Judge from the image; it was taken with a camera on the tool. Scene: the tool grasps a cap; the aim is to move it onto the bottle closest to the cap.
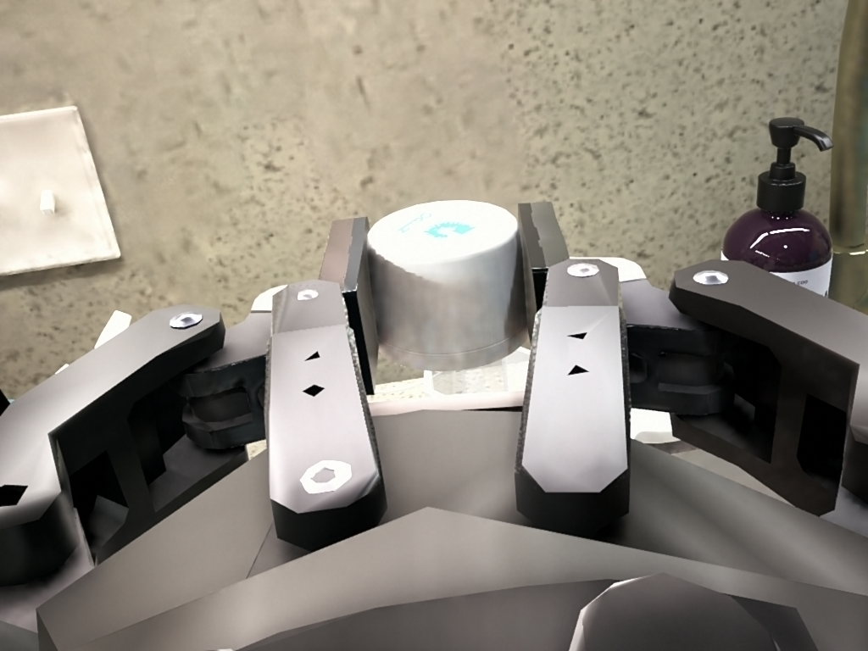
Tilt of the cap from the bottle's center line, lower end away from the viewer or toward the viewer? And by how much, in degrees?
0.6° away
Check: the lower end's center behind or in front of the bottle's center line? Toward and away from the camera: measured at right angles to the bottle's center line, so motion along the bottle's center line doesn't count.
behind
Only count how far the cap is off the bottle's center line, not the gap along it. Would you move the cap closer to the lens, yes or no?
Yes
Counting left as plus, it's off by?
5.8 mm
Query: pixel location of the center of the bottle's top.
[484, 372]
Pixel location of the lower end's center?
[452, 330]
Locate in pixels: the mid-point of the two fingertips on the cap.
[446, 254]
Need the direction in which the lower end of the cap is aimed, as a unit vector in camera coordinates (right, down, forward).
[0.10, 0.87, 0.48]
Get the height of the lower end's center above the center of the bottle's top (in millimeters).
9.7
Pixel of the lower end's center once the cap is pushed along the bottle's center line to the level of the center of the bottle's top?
[456, 370]
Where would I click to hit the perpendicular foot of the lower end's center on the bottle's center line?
[480, 332]
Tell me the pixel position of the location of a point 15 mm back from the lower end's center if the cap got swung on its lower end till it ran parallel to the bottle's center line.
[445, 264]
